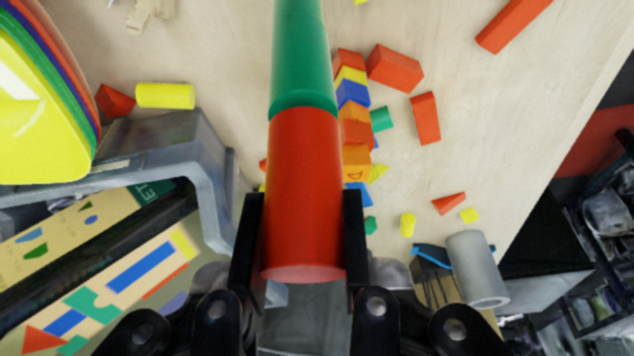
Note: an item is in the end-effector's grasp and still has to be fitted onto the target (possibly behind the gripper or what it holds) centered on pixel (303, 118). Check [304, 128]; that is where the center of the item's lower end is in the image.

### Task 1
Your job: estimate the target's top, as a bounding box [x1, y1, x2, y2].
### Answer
[267, 90, 338, 142]
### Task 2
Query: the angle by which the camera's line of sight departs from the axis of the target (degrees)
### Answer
44°
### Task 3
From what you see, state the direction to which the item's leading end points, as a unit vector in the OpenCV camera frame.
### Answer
[-0.02, -0.88, 0.47]
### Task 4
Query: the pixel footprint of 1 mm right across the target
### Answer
2.4
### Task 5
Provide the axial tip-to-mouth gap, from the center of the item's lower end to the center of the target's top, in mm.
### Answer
4.2 mm
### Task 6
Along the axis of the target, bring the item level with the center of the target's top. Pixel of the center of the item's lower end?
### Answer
[304, 121]
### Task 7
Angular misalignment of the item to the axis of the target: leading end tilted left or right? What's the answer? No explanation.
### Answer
Right
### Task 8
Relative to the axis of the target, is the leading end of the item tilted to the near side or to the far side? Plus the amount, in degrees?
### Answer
Near side, 8°
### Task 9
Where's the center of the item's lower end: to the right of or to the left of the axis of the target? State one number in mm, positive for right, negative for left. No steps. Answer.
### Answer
0.2
